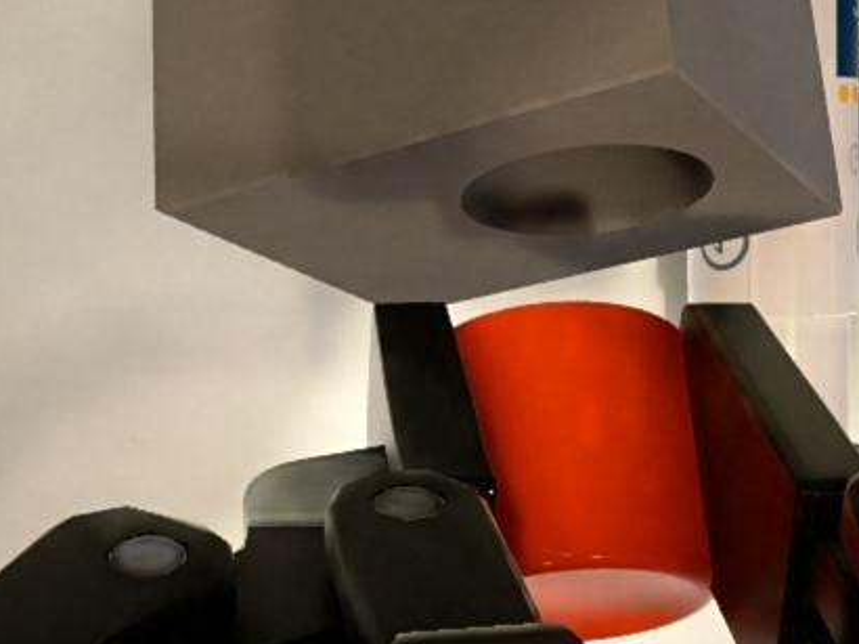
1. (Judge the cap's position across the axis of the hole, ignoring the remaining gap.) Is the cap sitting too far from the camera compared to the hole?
No
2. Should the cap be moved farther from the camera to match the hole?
Yes
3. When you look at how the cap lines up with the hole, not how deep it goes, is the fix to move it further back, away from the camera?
Yes
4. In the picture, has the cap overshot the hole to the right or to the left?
It has overshot to the left.
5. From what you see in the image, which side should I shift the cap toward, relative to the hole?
The right
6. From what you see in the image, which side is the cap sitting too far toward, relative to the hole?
The left
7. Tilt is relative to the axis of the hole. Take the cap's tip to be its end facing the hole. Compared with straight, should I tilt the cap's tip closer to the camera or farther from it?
Closer to the camera.
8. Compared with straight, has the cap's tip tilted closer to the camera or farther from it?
Farther from the camera.
